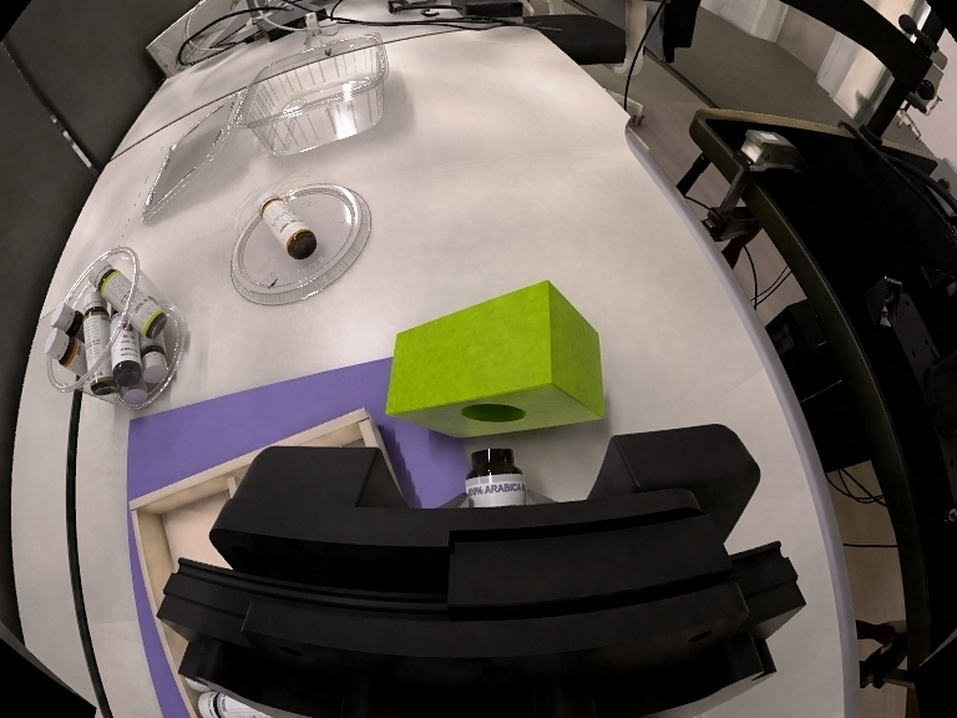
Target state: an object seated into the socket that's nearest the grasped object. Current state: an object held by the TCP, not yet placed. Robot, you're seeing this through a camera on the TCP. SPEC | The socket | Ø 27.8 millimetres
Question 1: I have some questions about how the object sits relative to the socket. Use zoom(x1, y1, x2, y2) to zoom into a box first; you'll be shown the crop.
zoom(390, 380, 570, 560)
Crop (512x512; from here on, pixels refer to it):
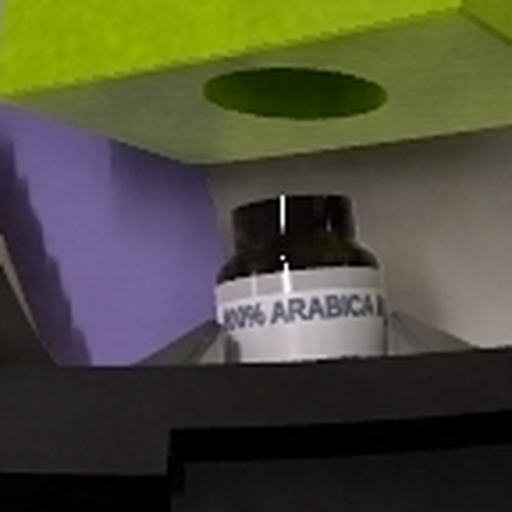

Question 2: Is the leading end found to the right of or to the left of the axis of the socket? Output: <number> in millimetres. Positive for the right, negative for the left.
0.3

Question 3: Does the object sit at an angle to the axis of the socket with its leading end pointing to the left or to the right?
Left

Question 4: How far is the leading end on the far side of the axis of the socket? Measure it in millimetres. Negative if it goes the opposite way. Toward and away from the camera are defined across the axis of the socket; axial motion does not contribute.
2.2
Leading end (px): (292, 208)
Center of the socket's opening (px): (294, 95)
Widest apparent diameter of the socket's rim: 187 px
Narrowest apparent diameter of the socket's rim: 51 px
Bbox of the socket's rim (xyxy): [201, 67, 388, 119]
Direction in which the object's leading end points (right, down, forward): [-0.08, -0.90, 0.42]
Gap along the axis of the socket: 16.6 mm
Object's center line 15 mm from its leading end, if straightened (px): (287, 310)
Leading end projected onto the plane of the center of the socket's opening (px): (296, 99)
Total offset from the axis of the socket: 2.2 mm
